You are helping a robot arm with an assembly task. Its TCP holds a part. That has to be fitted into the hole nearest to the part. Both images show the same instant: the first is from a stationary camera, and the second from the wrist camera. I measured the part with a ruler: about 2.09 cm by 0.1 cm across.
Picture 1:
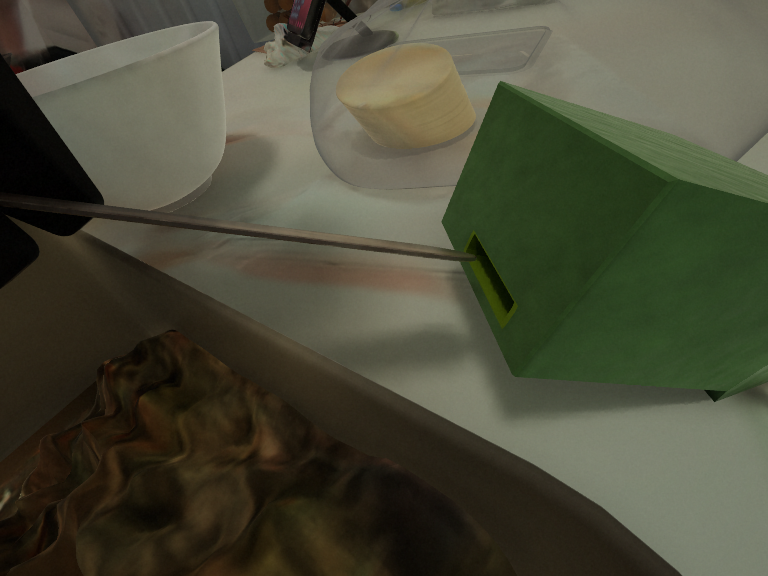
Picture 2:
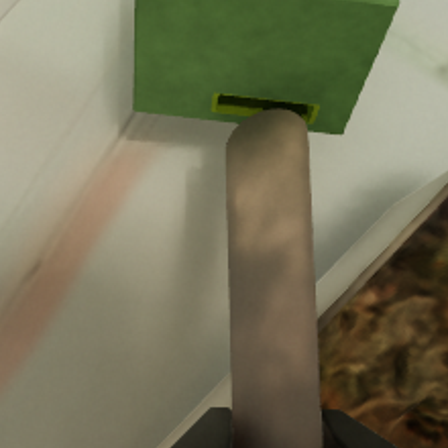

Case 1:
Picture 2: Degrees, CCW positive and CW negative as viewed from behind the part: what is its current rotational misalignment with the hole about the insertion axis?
28°

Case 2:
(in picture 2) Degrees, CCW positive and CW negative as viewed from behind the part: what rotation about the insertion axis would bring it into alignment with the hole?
-28°

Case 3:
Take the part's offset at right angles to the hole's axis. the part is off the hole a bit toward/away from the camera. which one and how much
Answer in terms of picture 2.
toward, 3.7 mm

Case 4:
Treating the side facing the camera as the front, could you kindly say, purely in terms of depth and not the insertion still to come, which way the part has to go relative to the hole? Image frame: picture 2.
Toward the back

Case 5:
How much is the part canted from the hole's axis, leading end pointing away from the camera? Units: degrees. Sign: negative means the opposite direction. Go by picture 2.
-2

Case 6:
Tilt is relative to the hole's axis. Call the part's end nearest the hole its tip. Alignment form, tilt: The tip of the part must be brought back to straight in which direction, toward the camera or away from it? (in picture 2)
The tip must be brought back 2° away from the camera.

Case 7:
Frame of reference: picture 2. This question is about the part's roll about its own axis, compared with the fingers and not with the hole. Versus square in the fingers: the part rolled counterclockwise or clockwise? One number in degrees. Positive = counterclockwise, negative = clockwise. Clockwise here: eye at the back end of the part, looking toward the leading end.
20
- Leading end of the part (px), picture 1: [470, 256]
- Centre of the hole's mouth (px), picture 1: [486, 274]
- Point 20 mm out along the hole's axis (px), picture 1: [404, 261]
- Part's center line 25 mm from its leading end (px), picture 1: [360, 242]
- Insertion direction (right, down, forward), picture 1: [0.96, 0.12, 0.25]
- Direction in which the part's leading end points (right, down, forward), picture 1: [0.97, 0.09, 0.24]
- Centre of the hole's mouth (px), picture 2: [264, 108]
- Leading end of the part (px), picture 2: [264, 111]
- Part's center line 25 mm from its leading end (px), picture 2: [267, 187]
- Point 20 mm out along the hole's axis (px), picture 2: [265, 163]
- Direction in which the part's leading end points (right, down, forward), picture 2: [0.05, -0.83, 0.55]
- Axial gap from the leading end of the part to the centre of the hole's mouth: 5.4 mm
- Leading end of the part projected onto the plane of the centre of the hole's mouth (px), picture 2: [264, 97]
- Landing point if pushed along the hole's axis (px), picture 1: [492, 259]

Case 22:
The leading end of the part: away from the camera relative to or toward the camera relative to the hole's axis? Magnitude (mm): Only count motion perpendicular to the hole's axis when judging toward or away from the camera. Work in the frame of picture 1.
1.3 mm toward

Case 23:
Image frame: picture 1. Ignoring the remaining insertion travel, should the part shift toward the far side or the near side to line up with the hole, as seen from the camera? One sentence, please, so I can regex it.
It should shift toward the far side.

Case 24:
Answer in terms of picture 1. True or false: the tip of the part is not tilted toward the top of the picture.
False

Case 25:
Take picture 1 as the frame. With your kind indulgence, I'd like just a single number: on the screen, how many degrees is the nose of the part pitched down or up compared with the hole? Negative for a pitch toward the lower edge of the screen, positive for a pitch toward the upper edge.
+2°
